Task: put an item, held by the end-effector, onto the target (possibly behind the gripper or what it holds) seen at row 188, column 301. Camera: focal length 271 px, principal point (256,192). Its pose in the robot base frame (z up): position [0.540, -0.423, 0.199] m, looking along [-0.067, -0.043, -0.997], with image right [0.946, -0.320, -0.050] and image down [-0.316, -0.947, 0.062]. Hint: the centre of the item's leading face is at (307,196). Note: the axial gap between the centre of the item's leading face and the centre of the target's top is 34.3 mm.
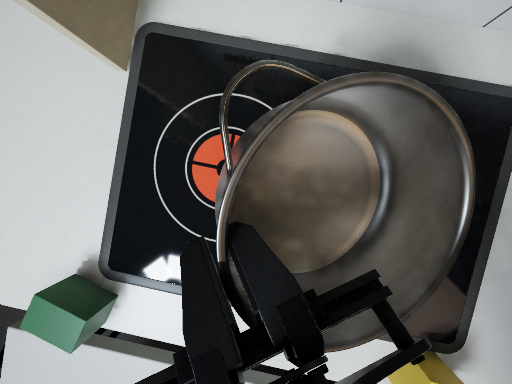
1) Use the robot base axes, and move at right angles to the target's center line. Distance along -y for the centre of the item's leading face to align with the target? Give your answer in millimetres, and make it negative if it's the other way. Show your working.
Move right ≈ 0.7 mm, along [0.95, -0.32, 0.00]
Move down in the image ≈ -2.9 mm, along [-0.32, -0.95, 0.00]
y: 0.7 × -0.32 + -2.9 × -0.95 = 2.5 mm
Final answer: -2.5
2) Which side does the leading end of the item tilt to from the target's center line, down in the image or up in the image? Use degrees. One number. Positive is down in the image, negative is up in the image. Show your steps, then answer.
Leading end at (307,196)
50 mm back along its center line: (360,229)
If it were straight, that would be at (323,206)
The difference has a component of 24.0 px down in the image
At about 2.4 px/mm, that's 24.0 / 2.4 = 10.0 mm
Its back end leans asin(10.0 / 50) = 12° that way, so its leading end points up in the image
Final answer: -12
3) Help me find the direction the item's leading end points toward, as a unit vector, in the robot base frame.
[-0.24, 0.29, -0.92]
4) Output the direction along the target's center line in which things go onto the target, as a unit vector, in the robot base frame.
[0.00, 0.00, -1.00]
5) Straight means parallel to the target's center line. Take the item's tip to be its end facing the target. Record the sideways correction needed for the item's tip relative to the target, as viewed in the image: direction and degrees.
Right, 19°
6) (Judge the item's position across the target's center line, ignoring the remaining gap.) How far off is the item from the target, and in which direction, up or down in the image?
2.9 mm down
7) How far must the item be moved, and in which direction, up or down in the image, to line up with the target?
2.9 mm up
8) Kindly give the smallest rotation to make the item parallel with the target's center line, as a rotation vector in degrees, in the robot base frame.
[-17, -14, 0]
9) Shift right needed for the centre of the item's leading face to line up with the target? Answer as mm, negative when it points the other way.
0.7
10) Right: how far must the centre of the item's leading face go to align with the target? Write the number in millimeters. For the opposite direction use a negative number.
0.7
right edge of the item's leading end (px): (376,189)
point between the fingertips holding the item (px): (221,250)
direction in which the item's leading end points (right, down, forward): [-0.28, -0.26, 0.93]
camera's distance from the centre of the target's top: 19.6 cm
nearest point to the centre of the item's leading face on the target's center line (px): (308,191)
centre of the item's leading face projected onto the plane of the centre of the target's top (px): (300,192)
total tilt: 22 degrees
